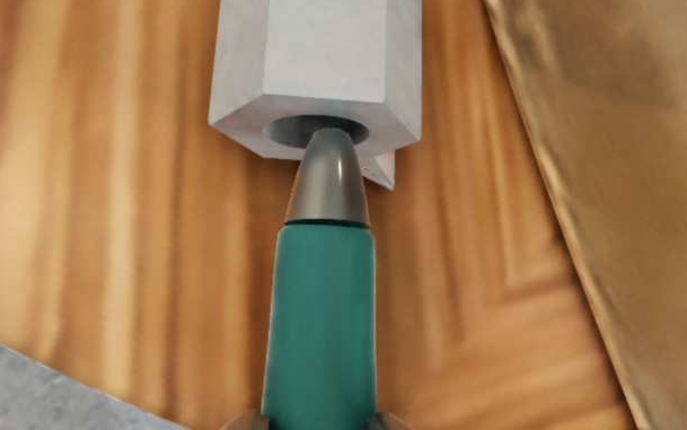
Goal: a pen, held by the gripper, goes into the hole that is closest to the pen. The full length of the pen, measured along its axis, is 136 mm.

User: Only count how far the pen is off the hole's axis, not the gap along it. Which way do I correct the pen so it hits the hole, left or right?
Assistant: left
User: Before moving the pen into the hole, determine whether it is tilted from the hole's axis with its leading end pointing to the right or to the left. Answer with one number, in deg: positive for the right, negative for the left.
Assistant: 0
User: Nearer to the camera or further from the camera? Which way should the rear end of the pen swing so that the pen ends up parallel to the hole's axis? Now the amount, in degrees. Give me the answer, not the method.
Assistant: 4° nearer
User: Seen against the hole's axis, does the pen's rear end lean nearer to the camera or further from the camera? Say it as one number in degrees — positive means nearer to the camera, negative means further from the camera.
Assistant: -4
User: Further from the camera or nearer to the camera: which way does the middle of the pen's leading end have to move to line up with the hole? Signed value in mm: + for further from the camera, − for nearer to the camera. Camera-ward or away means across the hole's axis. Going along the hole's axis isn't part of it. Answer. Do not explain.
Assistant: 4
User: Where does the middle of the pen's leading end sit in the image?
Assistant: (331, 131)
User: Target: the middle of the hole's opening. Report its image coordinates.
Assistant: (316, 133)
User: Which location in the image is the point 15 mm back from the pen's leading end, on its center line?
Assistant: (325, 274)
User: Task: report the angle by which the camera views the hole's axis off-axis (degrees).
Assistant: 70
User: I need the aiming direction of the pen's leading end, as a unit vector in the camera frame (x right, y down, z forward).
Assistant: [0.03, -0.97, 0.25]
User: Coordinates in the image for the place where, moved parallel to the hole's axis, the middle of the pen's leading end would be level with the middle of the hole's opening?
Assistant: (332, 120)
